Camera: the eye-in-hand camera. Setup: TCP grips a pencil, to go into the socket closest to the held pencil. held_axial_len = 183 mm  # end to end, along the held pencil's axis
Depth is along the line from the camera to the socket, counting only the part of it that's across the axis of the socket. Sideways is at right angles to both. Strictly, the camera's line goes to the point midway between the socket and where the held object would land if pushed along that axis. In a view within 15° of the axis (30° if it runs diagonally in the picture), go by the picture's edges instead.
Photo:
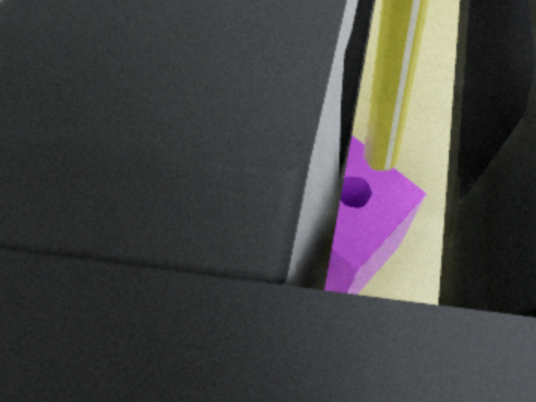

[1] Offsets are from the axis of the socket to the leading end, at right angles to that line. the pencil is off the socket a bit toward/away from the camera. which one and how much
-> toward, 4.3 mm

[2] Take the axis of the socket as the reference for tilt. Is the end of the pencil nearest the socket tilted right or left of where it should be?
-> right

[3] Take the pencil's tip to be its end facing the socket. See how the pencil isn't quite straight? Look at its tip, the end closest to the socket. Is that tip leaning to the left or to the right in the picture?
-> Right

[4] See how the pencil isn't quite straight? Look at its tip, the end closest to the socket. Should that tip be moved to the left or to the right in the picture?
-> Left

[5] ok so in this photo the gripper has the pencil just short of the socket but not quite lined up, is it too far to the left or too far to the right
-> too far to the right

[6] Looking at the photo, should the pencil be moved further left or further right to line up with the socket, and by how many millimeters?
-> Further left, 2.9 mm

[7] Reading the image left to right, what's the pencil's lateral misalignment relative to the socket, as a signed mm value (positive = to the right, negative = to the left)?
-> +2.9 mm

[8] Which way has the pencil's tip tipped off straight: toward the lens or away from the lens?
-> Away from the lens, by 5°.
